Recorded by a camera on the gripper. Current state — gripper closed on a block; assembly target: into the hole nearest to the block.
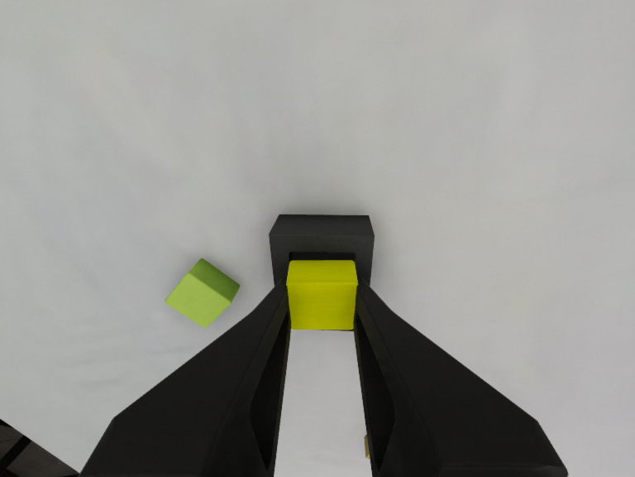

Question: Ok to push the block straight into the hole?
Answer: No. Swing the block's rear end 4° left and 7° closer to the camera, pivoting on its leading end. Then push it straight in.
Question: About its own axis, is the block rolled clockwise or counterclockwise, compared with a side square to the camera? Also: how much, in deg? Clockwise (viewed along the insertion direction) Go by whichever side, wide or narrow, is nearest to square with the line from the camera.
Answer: 0°
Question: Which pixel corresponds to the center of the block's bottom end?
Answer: (322, 283)
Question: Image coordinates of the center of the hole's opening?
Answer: (322, 280)
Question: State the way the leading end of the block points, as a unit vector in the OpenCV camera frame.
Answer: [0.01, -0.56, 0.83]
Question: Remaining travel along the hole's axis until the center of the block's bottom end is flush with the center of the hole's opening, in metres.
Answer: 0.003 m
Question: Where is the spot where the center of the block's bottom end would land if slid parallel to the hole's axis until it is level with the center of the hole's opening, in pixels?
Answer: (322, 280)
